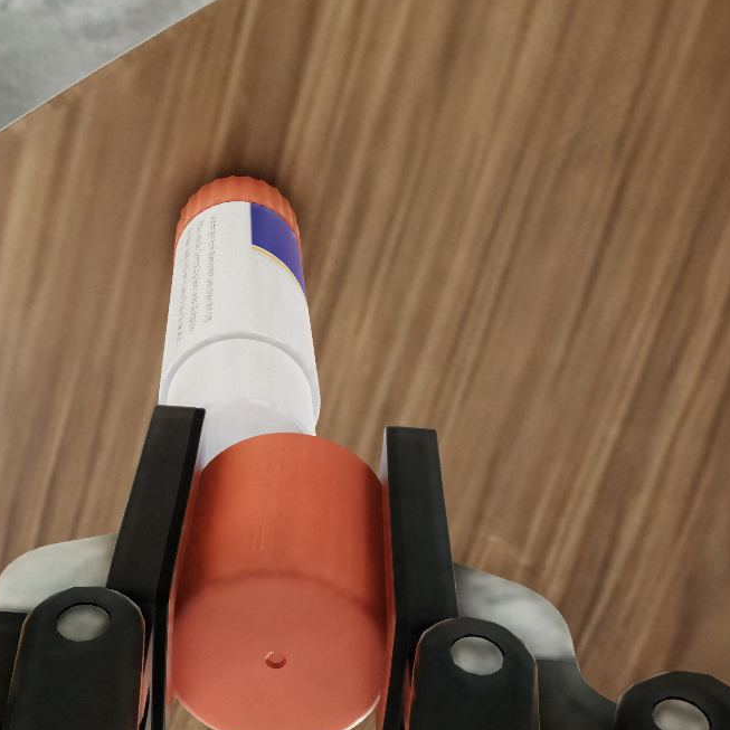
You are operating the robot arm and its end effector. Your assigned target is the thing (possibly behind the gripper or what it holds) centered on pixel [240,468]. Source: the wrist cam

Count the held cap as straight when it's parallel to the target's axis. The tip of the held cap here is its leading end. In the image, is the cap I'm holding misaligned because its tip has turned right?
Yes

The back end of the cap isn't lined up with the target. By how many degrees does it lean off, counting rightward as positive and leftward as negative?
-6°

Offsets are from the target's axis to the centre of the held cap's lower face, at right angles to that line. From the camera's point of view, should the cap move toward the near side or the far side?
Toward the far side.

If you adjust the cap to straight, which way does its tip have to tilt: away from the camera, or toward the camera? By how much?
Away from the camera, 3 degrees

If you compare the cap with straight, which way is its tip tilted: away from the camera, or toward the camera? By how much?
Toward the camera, 3 degrees

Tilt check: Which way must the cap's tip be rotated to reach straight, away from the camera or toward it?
The tip must be rotated 3° away from the camera.

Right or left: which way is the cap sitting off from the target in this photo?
right
